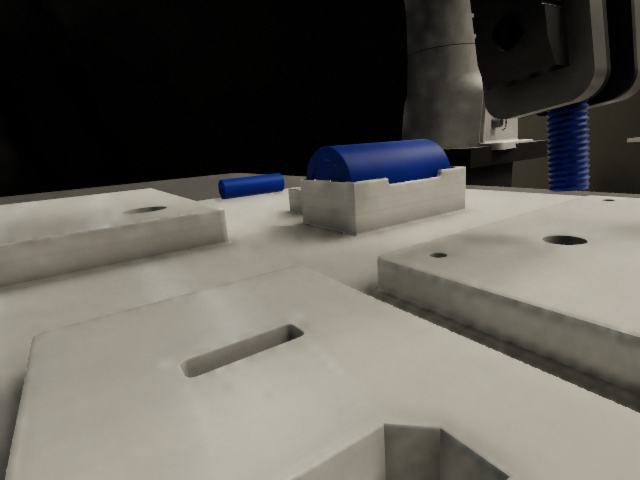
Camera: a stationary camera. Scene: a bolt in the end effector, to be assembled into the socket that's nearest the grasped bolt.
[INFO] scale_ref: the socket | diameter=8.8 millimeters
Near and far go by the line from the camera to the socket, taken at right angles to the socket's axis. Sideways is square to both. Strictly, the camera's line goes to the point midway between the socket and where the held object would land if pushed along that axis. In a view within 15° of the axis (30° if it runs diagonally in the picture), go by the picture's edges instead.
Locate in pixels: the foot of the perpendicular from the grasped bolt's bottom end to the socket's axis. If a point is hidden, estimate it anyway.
(568, 189)
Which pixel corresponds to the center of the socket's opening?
(563, 239)
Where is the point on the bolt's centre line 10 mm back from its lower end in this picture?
(567, 145)
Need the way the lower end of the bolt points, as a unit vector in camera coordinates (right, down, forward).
[0.14, 0.97, 0.18]
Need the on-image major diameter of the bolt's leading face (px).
42
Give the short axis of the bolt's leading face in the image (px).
4
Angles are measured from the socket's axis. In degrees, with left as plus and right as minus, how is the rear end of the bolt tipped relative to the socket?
+5°
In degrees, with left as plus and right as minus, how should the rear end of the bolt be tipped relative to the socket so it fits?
-5°
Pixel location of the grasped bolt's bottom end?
(568, 189)
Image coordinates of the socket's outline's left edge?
(542, 238)
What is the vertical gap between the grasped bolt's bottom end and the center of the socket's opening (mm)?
12.0
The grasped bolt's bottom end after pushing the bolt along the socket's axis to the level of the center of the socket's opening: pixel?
(564, 239)
